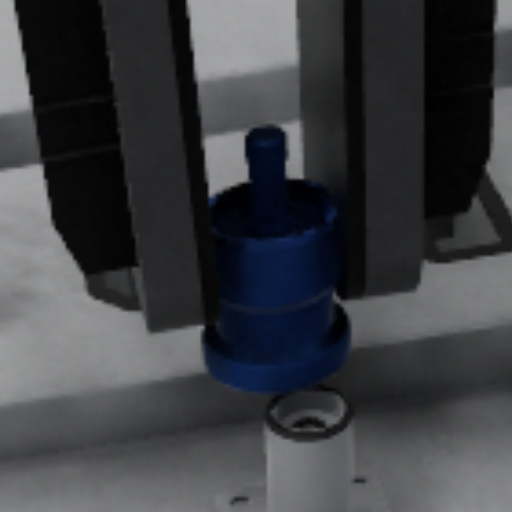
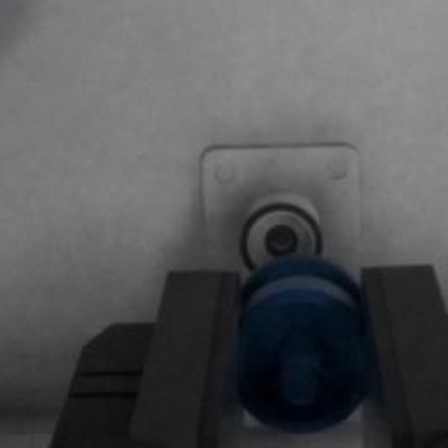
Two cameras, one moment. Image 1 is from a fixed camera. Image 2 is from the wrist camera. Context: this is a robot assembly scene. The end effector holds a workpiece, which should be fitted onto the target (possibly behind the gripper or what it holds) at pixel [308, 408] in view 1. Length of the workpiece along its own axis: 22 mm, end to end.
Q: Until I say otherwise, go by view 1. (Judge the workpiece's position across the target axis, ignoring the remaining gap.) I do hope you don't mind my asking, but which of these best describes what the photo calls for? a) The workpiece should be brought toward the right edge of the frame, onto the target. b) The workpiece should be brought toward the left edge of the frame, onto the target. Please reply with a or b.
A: a
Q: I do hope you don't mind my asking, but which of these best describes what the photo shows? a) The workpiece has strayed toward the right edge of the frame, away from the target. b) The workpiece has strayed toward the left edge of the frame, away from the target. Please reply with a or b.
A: b
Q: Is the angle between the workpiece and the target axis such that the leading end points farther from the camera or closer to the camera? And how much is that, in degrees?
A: 4° closer
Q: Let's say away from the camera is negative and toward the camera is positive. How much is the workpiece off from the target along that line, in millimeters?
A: -7.3 mm
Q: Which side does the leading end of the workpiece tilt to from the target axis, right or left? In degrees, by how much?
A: 1° right
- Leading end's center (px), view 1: (276,356)
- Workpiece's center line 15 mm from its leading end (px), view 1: (269,211)
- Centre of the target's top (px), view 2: (281,245)
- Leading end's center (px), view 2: (299,322)
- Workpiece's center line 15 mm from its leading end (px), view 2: (300,362)
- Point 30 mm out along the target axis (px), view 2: (278,290)
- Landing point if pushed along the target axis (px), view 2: (299,320)
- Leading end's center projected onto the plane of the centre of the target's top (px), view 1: (277,364)
